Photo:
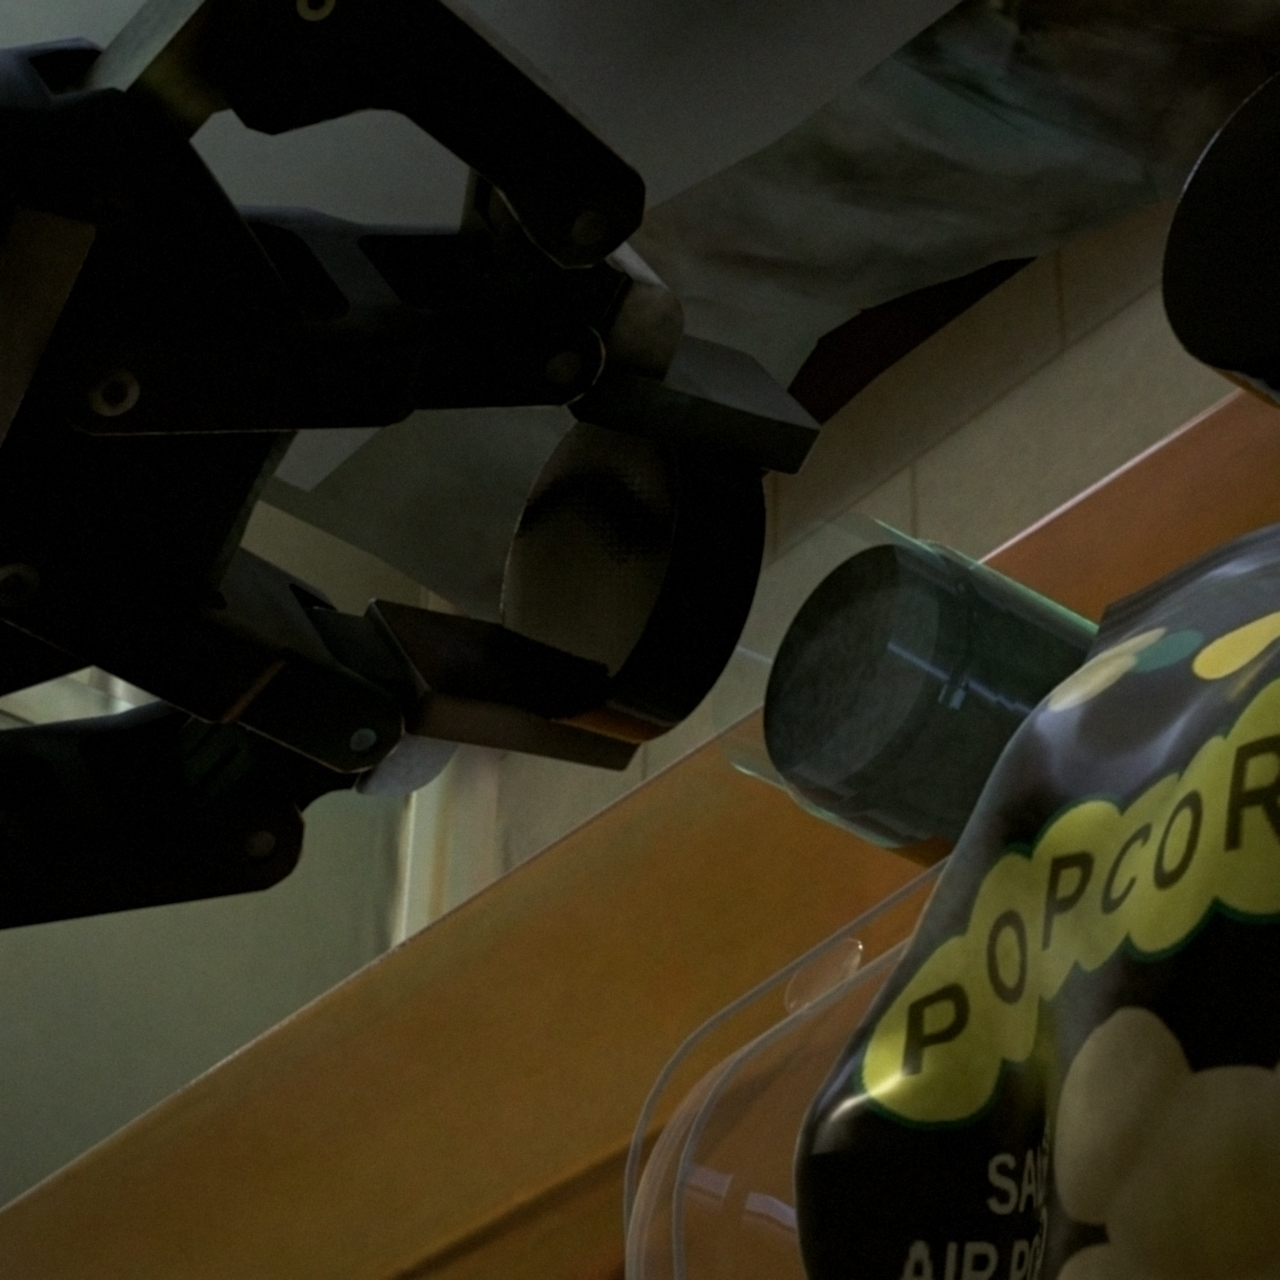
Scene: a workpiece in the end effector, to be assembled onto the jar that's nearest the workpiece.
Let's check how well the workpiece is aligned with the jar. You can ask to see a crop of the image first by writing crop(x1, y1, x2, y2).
crop(550, 290, 1130, 870)
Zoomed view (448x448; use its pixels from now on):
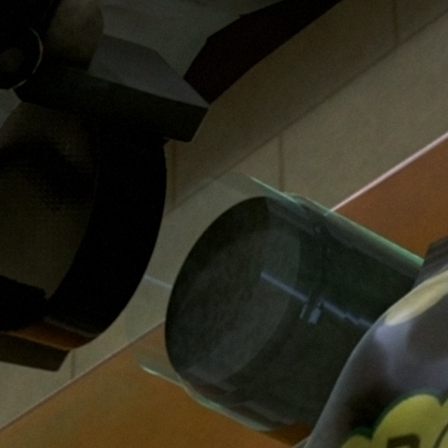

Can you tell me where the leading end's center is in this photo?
(92, 223)

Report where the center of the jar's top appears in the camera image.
(230, 289)

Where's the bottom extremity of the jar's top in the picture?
(184, 381)

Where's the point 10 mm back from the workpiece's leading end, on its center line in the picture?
(43, 208)

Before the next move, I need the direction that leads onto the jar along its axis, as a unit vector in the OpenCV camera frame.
[0.78, 0.37, 0.50]

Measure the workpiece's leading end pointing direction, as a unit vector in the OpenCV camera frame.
[0.83, 0.24, 0.50]

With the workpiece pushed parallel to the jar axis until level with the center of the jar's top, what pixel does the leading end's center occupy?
(241, 297)

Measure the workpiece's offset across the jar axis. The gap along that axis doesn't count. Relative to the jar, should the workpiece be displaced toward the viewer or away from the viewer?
Away from the viewer

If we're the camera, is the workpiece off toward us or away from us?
toward us
